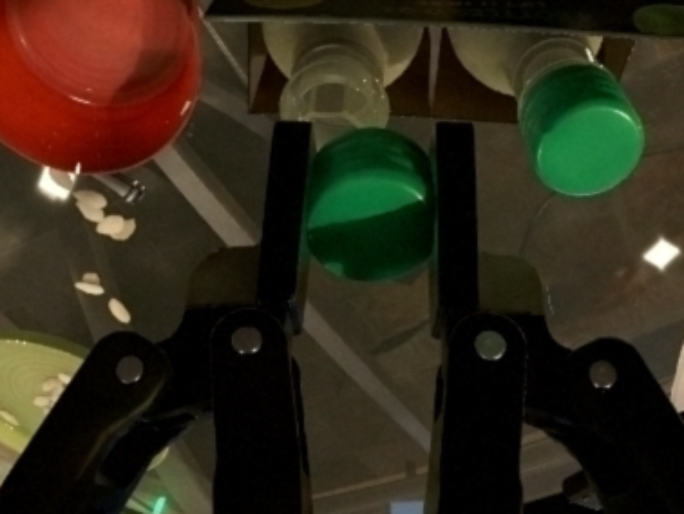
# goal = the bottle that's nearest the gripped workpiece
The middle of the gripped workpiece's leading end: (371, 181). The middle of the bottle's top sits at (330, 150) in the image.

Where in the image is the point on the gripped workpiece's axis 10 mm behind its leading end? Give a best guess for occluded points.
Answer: (371, 209)

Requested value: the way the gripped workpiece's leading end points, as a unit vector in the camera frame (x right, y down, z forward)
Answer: [-0.01, -0.47, 0.88]

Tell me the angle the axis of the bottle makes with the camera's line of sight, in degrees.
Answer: 34 deg

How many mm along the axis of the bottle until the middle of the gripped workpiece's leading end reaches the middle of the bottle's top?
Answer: 8.6 mm

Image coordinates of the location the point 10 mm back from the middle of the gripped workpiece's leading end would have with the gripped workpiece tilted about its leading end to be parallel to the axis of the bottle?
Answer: (371, 213)

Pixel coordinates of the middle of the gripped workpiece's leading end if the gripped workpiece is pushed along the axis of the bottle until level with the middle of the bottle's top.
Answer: (371, 157)

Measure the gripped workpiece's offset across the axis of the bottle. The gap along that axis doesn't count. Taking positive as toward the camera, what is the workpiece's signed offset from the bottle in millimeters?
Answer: -1.3 mm

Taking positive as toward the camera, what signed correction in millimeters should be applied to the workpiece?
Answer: +1.3 mm

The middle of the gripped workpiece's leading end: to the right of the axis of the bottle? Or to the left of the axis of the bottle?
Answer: right

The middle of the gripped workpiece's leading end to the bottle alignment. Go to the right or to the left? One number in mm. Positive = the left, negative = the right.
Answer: 8.7

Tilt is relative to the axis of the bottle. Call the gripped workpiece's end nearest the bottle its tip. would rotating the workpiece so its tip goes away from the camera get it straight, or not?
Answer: no

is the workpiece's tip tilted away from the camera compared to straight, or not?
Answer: yes
